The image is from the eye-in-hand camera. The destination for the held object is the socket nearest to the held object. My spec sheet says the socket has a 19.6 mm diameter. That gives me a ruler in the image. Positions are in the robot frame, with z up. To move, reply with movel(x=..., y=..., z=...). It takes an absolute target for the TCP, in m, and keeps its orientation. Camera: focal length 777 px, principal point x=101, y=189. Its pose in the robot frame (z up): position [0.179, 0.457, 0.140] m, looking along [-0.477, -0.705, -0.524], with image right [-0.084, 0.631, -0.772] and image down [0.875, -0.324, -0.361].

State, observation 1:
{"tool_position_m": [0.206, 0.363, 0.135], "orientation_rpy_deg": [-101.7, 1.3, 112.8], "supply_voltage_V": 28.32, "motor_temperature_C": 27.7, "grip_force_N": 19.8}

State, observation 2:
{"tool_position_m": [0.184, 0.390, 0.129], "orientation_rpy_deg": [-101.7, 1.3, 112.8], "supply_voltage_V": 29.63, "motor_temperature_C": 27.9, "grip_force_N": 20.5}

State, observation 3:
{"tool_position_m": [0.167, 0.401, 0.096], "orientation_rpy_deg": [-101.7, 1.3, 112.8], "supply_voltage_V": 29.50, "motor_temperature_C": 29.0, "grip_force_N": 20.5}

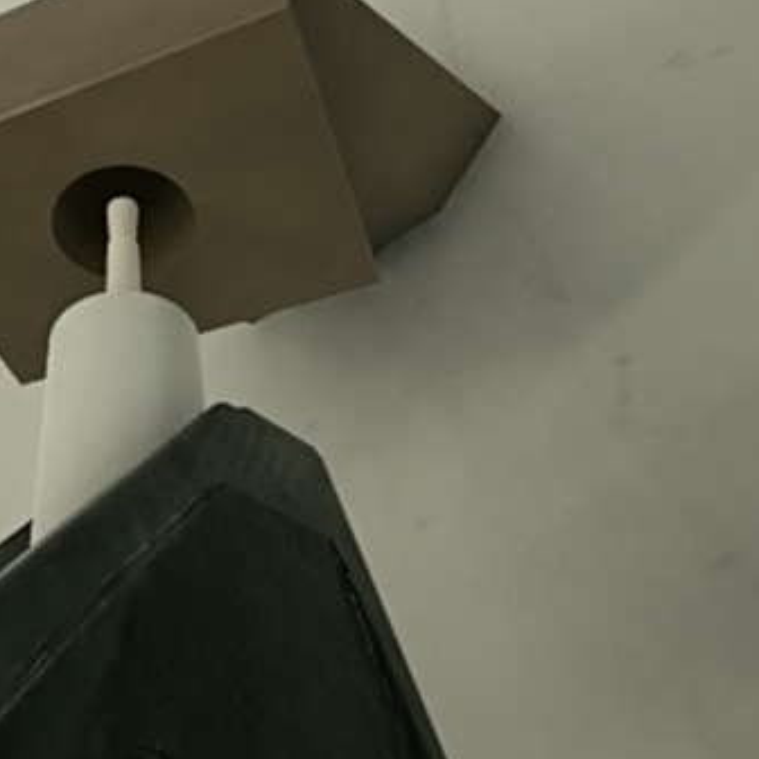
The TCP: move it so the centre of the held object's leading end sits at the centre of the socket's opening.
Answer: movel(x=0.167, y=0.397, z=0.092)
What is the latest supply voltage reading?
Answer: 29.50 V
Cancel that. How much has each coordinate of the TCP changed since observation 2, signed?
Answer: [-0.017, 0.011, -0.033]
